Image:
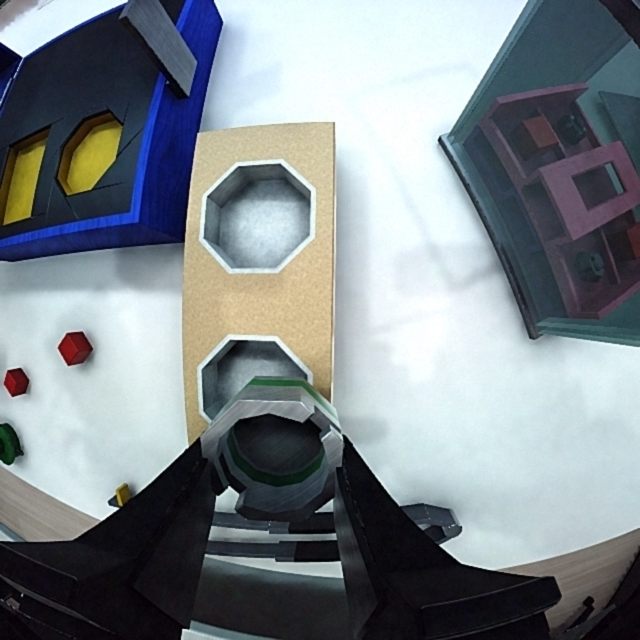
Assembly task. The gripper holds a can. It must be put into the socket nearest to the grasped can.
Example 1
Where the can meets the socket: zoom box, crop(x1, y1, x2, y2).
crop(110, 260, 400, 550)
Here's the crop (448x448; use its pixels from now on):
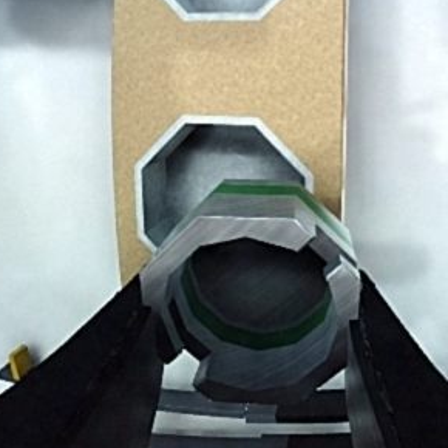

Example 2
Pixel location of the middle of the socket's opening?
(220, 208)

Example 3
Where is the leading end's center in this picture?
(262, 261)

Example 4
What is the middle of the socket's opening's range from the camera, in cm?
13.1 cm

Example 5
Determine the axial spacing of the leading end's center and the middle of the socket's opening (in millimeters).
7 mm

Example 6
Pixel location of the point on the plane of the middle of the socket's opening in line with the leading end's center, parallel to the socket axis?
(267, 252)

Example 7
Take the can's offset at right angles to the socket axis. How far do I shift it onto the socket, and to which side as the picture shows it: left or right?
12 mm to the left

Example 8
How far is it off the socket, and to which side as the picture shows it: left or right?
12 mm to the right

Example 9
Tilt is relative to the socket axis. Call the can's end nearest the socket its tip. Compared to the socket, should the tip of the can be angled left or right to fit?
Right.

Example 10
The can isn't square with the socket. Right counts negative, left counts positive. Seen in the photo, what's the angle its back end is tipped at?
-5.3°

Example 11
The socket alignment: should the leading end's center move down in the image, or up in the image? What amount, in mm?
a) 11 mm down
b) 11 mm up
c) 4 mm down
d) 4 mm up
b

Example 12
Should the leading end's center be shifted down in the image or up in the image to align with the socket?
up

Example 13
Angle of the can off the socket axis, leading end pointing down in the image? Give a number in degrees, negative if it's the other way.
-1.2
